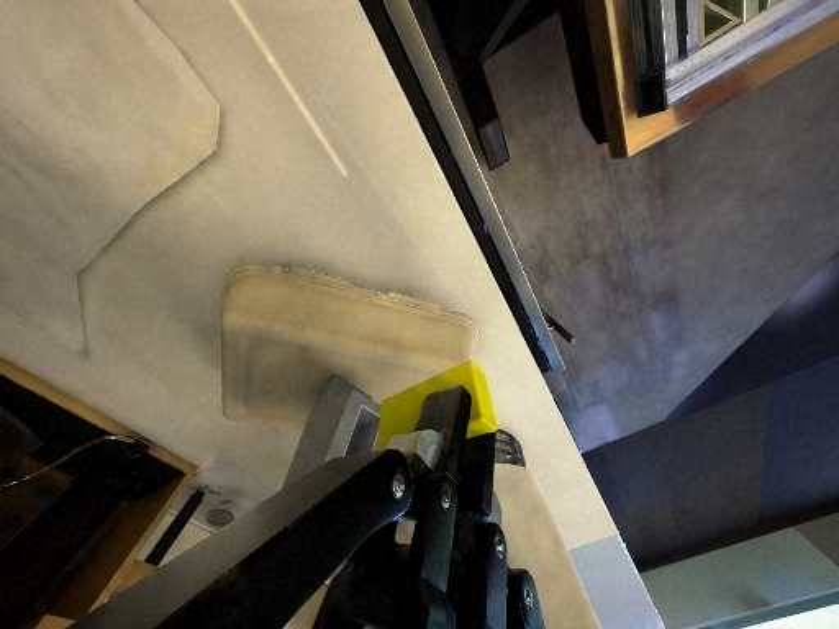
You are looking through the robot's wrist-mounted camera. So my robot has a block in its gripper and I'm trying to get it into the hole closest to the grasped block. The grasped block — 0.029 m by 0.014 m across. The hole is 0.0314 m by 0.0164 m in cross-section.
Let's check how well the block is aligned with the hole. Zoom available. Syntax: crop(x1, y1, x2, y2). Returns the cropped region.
crop(310, 360, 540, 590)
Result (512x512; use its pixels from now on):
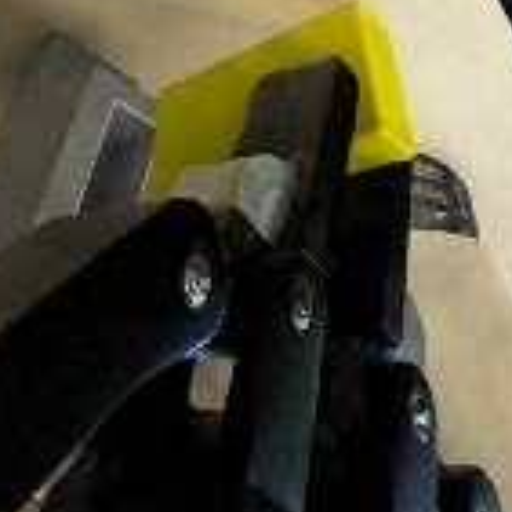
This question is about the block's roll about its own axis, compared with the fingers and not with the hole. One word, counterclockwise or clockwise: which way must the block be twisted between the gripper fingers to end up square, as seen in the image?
clockwise
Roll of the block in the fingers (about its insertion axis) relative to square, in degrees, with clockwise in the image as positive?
-17.4°
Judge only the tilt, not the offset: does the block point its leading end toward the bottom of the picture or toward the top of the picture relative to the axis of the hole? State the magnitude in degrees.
down, 2.5 degrees
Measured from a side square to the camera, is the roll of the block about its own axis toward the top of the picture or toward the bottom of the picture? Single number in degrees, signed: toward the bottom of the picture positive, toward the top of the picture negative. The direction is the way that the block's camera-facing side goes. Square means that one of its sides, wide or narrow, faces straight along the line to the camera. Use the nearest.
-31.1
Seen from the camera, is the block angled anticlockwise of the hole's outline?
Yes
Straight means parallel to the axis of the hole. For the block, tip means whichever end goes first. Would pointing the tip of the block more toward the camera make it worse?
Yes
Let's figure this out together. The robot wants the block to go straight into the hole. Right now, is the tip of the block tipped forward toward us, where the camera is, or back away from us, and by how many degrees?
Forward toward us, 8.4 degrees.
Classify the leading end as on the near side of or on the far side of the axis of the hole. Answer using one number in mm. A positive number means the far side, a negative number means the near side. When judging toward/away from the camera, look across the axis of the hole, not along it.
-4.1
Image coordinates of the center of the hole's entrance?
[120, 171]
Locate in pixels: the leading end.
[172, 156]
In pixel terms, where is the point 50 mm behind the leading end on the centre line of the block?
[350, 86]
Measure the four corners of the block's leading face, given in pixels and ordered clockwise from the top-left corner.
[156, 88], [194, 109], [188, 230], [144, 213]
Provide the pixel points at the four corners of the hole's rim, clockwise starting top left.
[115, 103], [158, 129], [126, 246], [74, 221]
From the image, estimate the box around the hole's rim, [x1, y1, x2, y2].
[74, 103, 158, 246]
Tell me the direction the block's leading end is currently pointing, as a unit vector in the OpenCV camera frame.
[-0.78, 0.47, 0.42]
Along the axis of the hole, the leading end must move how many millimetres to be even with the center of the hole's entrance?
26.5 mm
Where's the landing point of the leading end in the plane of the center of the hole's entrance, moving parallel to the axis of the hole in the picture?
[108, 176]
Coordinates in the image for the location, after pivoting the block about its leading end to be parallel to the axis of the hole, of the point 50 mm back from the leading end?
[337, 102]
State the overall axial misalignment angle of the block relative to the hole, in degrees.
8.7 degrees
